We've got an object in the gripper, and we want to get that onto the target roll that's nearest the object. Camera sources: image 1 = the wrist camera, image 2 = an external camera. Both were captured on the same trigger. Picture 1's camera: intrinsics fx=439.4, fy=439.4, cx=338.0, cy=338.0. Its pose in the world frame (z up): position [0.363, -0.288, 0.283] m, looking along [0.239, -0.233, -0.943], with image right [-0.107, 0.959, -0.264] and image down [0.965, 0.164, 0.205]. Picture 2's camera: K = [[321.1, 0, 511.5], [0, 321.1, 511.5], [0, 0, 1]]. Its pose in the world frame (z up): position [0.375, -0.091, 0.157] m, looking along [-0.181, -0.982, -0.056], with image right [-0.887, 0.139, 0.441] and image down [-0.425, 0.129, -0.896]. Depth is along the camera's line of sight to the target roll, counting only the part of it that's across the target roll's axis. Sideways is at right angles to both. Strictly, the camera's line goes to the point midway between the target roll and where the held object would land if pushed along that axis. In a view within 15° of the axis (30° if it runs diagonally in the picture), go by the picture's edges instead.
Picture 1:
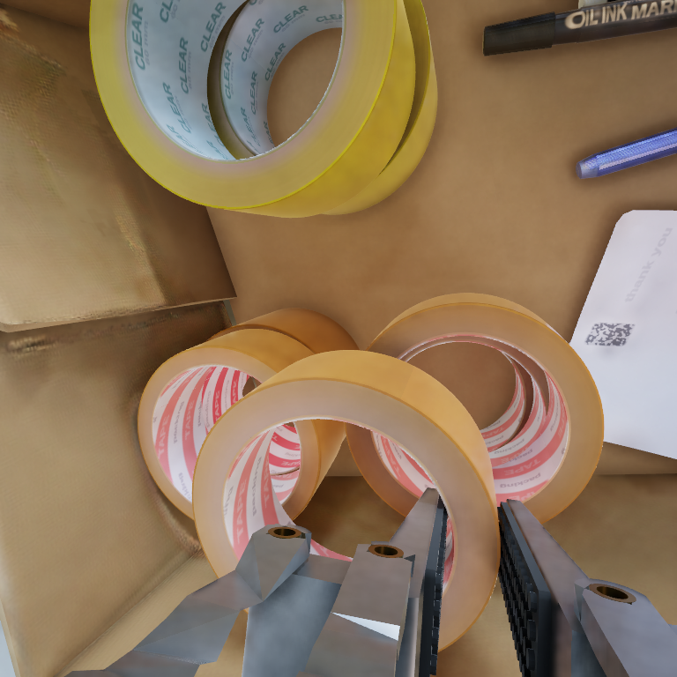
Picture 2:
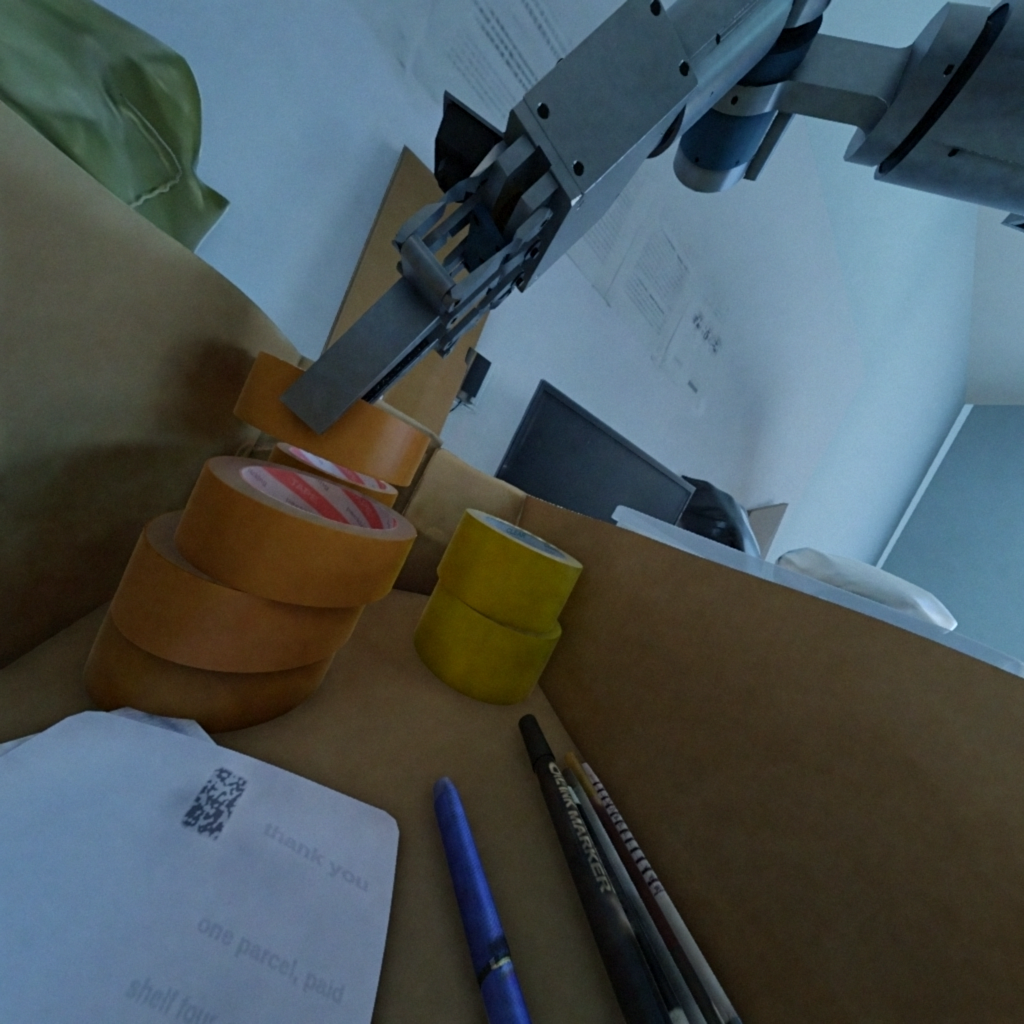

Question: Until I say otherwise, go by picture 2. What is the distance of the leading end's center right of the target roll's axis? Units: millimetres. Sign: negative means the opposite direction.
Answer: -7.7
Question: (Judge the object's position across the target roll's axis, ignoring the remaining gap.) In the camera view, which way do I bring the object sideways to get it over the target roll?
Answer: To the right
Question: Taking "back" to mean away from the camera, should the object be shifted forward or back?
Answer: forward
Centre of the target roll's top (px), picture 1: (464, 426)
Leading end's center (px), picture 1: (357, 475)
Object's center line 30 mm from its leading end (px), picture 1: (335, 520)
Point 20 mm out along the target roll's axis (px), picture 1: (464, 448)
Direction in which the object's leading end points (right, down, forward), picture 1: [0.27, -0.20, 0.94]
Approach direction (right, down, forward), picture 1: [0.26, -0.20, 0.94]
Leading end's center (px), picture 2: (332, 452)
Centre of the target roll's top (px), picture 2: (328, 497)
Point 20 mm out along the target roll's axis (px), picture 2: (344, 464)
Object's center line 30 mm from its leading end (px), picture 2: (352, 409)
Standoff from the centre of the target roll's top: 18.8 mm
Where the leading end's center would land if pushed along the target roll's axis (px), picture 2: (320, 478)
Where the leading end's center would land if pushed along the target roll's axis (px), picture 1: (366, 453)
